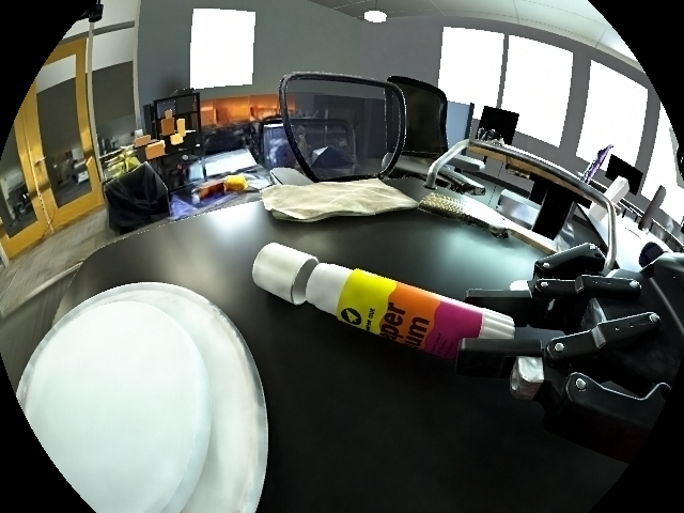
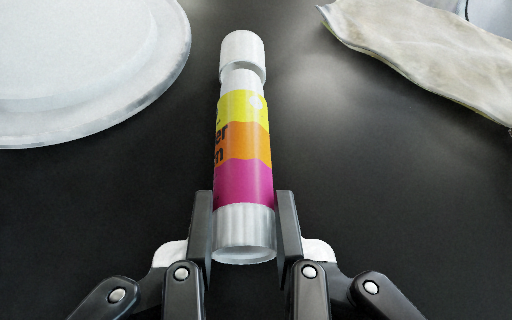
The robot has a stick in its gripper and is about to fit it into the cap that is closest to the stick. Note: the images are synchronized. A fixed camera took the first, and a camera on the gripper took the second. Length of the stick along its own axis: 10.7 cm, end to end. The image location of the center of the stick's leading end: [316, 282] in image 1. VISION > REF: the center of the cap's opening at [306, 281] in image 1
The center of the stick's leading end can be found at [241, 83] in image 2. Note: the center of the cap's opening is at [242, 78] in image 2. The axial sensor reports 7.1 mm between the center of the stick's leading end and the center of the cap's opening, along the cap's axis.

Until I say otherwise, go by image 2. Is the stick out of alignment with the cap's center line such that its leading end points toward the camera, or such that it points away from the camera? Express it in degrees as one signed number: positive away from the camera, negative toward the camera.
1
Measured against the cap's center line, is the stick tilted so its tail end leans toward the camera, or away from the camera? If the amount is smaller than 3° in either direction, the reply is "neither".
neither
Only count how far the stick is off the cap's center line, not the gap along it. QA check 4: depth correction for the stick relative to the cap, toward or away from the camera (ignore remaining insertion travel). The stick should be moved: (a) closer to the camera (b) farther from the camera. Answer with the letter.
b
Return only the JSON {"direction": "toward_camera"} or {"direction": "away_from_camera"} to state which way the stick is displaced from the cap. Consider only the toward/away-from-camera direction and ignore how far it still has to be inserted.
{"direction": "toward_camera"}
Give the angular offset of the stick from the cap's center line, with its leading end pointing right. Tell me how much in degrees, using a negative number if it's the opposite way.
-1
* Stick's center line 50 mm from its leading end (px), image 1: [401, 312]
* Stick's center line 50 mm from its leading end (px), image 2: [242, 148]
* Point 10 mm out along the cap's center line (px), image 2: [242, 89]
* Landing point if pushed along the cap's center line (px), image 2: [241, 75]
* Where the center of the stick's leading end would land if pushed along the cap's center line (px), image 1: [305, 278]
